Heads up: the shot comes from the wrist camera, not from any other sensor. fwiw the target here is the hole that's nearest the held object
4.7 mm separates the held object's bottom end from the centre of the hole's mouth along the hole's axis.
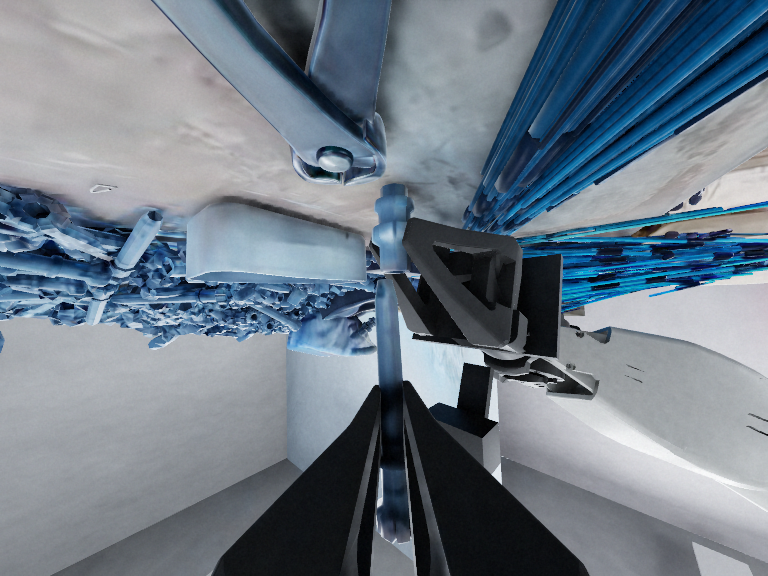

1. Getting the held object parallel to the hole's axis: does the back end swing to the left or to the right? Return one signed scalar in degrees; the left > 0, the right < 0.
2

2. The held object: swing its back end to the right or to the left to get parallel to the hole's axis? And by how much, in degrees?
left, 2 deg

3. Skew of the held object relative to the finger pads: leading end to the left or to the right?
left

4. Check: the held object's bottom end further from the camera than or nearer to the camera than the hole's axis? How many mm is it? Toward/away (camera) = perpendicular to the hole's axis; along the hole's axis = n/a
Unclear from this view: probably between 13.0 mm nearer and 7.0 mm further. A closer look or another angle would help.
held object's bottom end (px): (384, 280)
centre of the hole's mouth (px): (395, 272)
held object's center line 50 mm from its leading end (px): (391, 394)
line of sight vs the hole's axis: 84 deg
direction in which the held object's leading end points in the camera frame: [-0.06, -0.99, 0.16]
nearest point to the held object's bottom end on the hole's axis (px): (395, 281)
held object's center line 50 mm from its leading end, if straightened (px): (387, 390)
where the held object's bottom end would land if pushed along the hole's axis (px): (384, 270)
